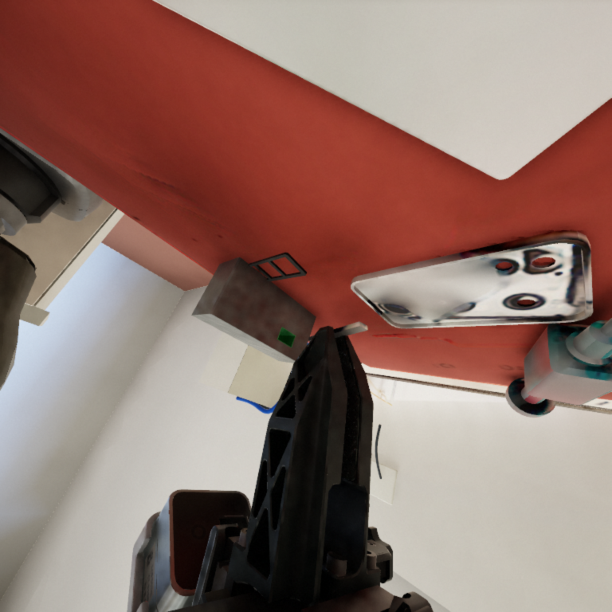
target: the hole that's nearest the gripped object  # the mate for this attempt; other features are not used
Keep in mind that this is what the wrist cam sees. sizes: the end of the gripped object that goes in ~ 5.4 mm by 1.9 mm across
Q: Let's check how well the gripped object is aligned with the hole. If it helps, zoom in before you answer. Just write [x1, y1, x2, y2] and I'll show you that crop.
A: [260, 300, 380, 420]
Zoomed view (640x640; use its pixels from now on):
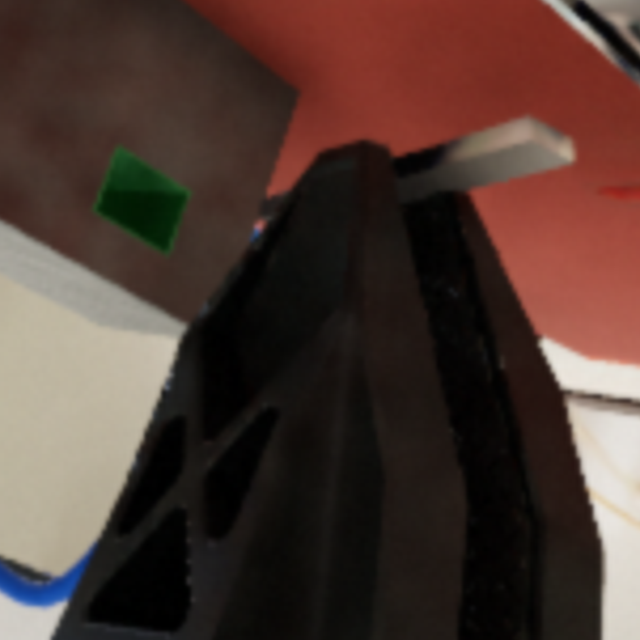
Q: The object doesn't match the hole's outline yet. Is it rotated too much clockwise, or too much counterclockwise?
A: It's rotated too much counterclockwise.
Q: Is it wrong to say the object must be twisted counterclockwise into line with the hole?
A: Yes
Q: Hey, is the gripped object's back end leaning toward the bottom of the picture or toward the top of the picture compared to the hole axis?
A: up
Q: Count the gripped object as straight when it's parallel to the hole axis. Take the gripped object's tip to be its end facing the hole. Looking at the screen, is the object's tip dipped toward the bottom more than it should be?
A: Yes
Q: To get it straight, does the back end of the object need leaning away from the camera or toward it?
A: Away from the camera
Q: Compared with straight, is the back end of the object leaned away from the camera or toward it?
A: Toward the camera
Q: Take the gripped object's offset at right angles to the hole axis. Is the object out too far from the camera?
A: Yes
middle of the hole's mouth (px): (143, 201)
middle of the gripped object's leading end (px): (270, 220)
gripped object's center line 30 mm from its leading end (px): (545, 144)
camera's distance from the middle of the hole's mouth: 12.8 cm
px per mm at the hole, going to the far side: 7.8
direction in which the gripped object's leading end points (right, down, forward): [-0.67, 0.29, 0.68]
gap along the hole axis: 13.0 mm
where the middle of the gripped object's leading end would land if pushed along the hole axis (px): (172, 215)
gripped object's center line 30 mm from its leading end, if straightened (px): (564, 237)
